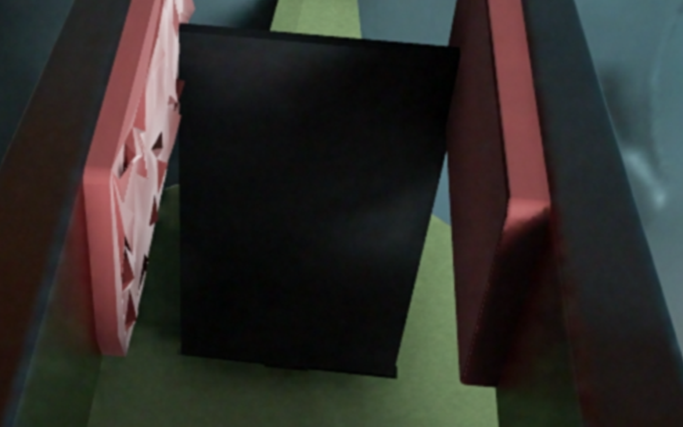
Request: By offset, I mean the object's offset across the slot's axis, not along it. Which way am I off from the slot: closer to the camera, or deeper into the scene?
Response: Closer to the camera.
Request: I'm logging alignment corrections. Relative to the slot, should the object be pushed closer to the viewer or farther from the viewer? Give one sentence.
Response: It should be pushed farther from the viewer.
